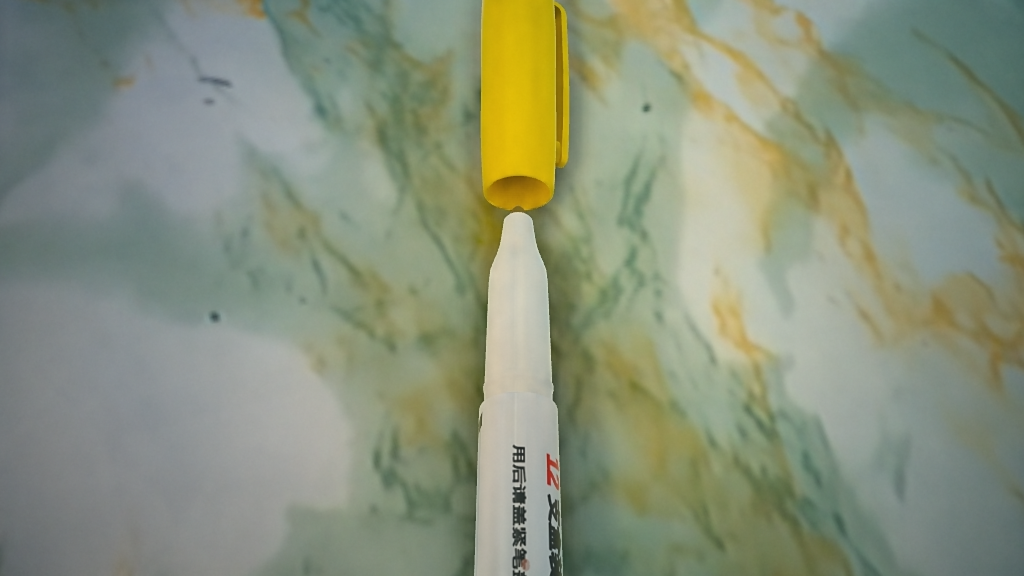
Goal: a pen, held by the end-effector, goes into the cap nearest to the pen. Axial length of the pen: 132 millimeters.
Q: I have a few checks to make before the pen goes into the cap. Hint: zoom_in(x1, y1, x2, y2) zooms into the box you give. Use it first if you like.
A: zoom_in(370, 70, 650, 350)
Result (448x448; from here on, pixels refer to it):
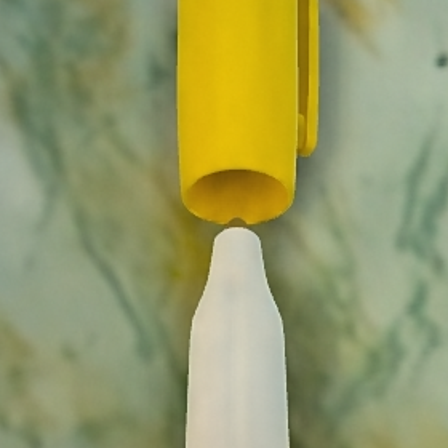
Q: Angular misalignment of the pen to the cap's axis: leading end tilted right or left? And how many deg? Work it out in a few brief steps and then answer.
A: Leading end at (237, 219)
20 mm back along its center line: (237, 406)
If it were straight, that would be at (237, 419)
The difference has a component of 0.1 px right
At about 11.78 px/mm, that's 0.1 / 11.78 = 0.0 mm
Its back end leans asin(0.0 / 20) = 0° that way
Answer: 0°
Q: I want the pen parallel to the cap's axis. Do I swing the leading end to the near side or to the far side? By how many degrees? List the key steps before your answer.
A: Leading end at (237, 219)
20 mm back along its center line: (237, 406)
If it were straight, that would be at (237, 419)
The difference has a component of 11.8 px to the near side
At about 4.78 px/mm, that's 11.8 / 4.78 = 2.5 mm
Its back end leans asin(2.5 / 20) = 7° that way, so its leading end points to the far side
Answer: 7° to the near side
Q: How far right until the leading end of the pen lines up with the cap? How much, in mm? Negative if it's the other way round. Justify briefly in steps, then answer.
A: Leading end at (237, 219), cap at (237, 197)
Gap along the axis ≈ 3.3 mm
Pushed straight in, it lands at (237, 188)
Its miss has a component of 0.7 px left
Scale that way ≈ 10.76 px/mm
Offset = 0.7 / 10.76 = 0.1 mm
Answer: 0.1
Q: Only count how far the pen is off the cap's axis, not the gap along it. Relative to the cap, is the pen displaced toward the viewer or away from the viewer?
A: Toward the viewer
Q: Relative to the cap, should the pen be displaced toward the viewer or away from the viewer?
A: Away from the viewer
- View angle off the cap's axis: 58°
